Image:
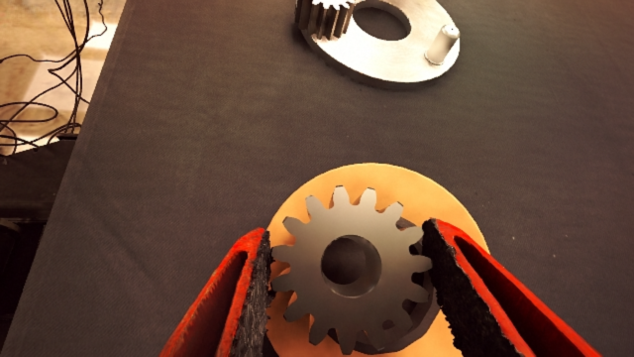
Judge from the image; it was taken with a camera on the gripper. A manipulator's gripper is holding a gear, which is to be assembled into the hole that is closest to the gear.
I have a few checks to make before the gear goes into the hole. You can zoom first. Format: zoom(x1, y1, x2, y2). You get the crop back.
zoom(210, 7, 560, 357)
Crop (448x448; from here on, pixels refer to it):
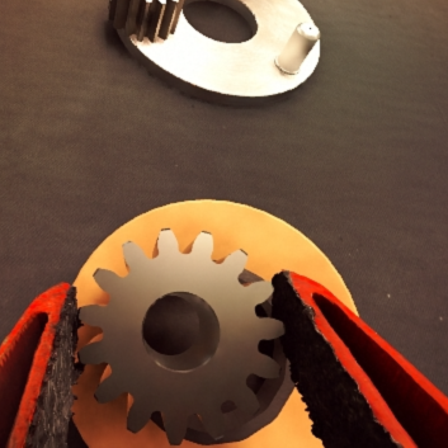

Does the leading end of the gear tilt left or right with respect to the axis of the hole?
left

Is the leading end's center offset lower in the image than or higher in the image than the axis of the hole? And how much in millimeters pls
6.9 mm higher

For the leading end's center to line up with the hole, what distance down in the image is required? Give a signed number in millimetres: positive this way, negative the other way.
6.9

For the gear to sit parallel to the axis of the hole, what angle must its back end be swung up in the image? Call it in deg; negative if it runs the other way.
-1.2

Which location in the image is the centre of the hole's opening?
[207, 348]

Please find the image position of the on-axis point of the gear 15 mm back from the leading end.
[175, 328]

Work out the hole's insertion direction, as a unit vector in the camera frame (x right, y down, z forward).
[0.08, 0.17, 0.98]

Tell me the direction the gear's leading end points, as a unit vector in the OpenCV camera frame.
[-0.01, 0.20, 0.98]

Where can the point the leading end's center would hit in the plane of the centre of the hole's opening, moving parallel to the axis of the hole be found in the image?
[170, 322]

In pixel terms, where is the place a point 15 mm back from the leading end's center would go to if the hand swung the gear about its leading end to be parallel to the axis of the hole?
[169, 329]
